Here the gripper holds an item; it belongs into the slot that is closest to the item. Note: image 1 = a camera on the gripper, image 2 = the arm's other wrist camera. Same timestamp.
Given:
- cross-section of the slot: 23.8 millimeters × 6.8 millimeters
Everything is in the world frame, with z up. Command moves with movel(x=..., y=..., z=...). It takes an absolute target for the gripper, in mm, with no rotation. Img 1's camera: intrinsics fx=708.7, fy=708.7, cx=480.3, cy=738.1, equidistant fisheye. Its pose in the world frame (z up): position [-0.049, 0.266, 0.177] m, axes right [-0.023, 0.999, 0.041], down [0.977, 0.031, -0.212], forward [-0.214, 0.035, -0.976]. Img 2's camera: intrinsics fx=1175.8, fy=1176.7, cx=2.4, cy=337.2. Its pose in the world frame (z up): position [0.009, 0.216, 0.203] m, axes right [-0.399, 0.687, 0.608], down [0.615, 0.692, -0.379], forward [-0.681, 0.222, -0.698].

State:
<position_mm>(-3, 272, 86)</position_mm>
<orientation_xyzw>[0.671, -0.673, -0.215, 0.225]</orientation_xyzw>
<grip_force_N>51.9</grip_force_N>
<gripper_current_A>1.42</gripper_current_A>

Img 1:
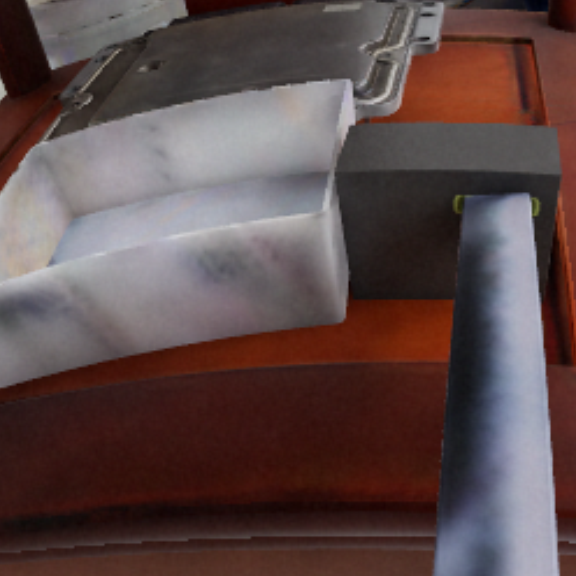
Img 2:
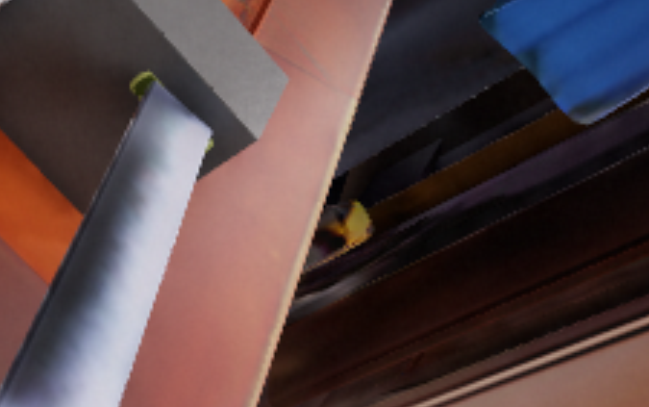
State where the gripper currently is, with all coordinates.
(-3, 272, 86)
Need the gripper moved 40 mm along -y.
movel(x=-3, y=232, z=86)
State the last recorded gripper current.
1.42 A
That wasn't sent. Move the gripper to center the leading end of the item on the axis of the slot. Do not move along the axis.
movel(x=-3, y=272, z=82)
